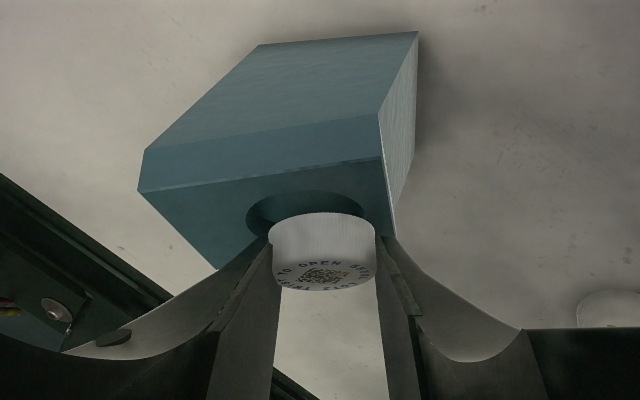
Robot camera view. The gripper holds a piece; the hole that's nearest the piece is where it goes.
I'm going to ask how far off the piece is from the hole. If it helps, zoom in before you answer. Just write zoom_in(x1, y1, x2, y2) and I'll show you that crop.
zoom_in(140, 70, 450, 380)
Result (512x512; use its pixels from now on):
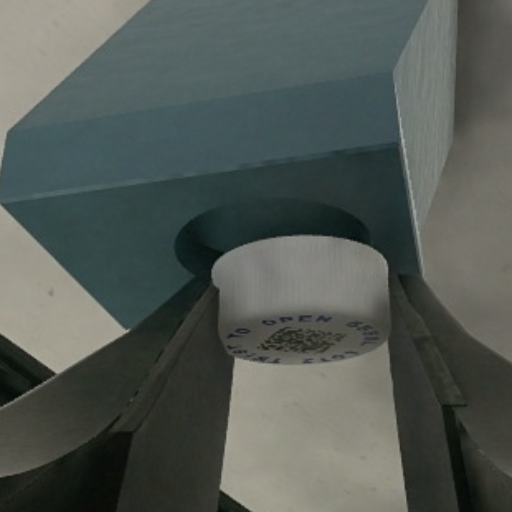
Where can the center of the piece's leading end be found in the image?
[299, 271]
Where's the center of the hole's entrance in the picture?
[273, 249]
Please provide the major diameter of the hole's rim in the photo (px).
198 px
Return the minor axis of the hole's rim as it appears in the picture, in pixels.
94 px
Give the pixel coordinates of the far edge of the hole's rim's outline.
[276, 292]
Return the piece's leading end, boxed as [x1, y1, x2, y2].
[211, 234, 387, 302]
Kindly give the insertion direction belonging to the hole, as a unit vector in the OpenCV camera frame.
[-0.03, -0.86, 0.51]
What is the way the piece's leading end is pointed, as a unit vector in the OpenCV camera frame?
[-0.03, -0.90, 0.44]
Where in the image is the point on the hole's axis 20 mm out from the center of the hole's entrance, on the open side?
[275, 357]
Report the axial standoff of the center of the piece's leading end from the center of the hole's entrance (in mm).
4.7 mm
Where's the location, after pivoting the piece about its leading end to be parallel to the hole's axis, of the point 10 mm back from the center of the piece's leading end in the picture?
[301, 325]
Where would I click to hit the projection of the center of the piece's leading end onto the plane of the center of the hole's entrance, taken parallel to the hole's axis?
[298, 248]
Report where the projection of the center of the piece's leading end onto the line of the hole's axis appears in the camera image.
[274, 273]
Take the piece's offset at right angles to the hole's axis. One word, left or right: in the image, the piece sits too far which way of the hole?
right
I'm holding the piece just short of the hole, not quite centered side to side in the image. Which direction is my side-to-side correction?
Leftward.
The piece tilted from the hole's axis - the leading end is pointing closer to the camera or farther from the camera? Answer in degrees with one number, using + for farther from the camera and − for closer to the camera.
-4
